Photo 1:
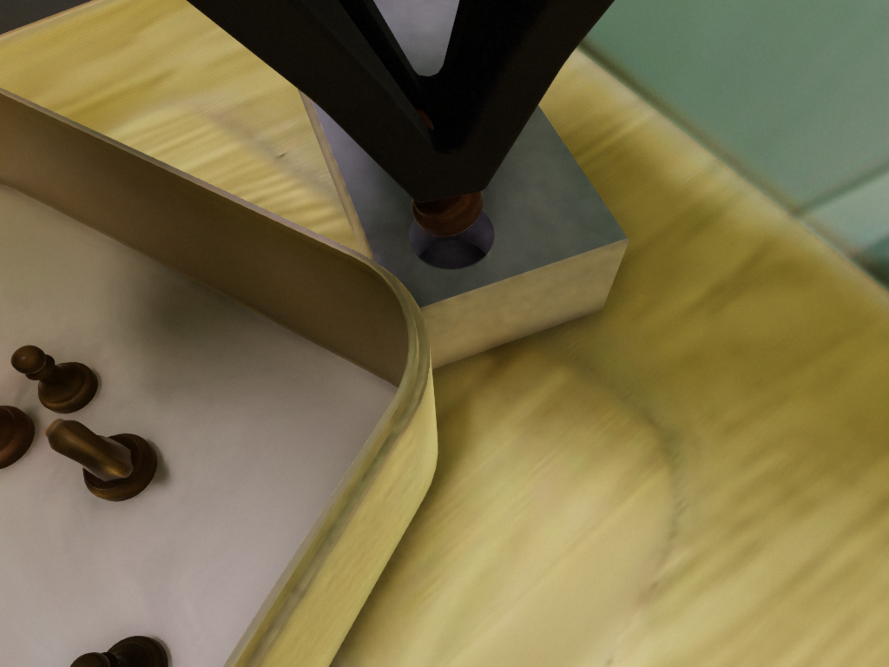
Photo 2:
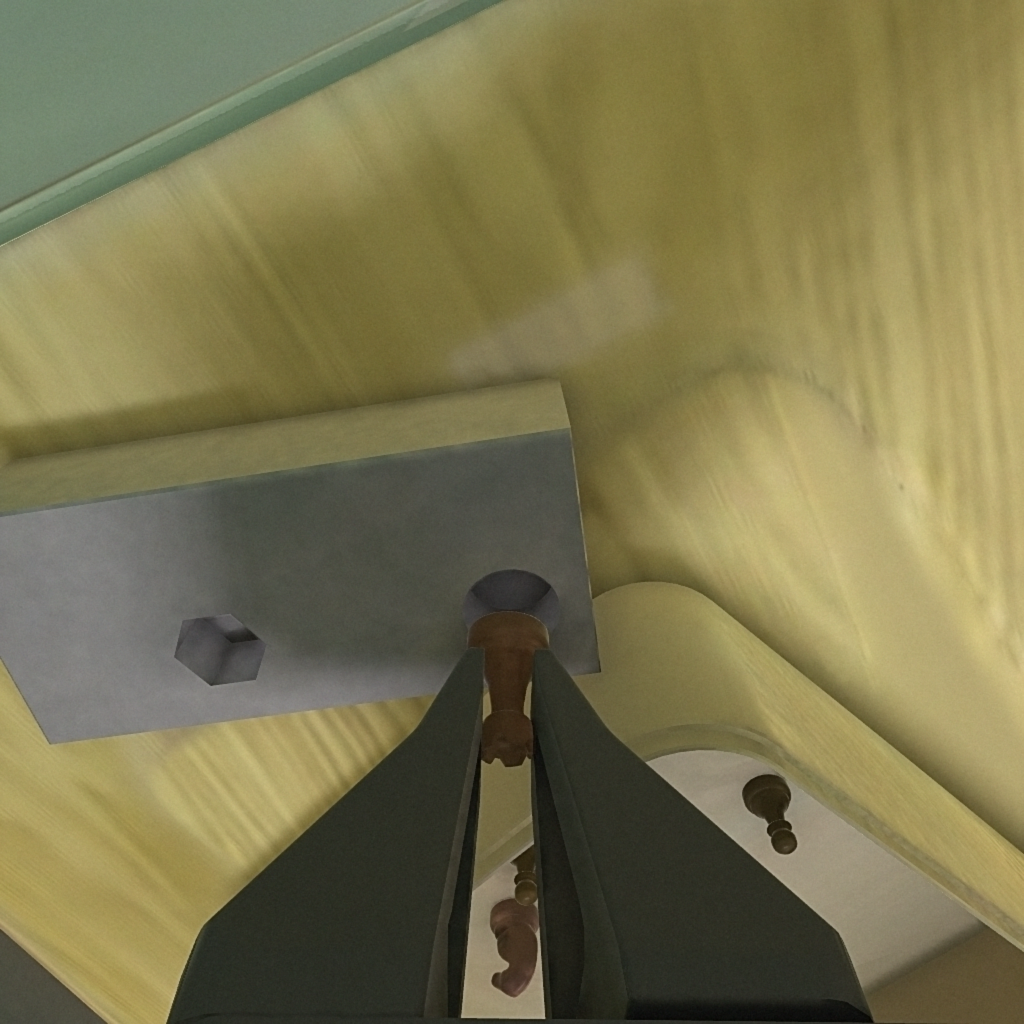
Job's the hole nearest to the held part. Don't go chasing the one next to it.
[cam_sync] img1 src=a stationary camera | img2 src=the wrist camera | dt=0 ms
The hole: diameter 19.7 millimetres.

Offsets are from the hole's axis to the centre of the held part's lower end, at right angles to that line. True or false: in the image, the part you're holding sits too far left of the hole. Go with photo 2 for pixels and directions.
True

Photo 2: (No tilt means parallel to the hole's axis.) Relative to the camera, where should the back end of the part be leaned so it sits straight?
Toward the camera

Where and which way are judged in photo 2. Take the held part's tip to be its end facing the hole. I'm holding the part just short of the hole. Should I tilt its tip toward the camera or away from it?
Away from the camera.

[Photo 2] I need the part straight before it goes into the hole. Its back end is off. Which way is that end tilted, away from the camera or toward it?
Away from the camera.
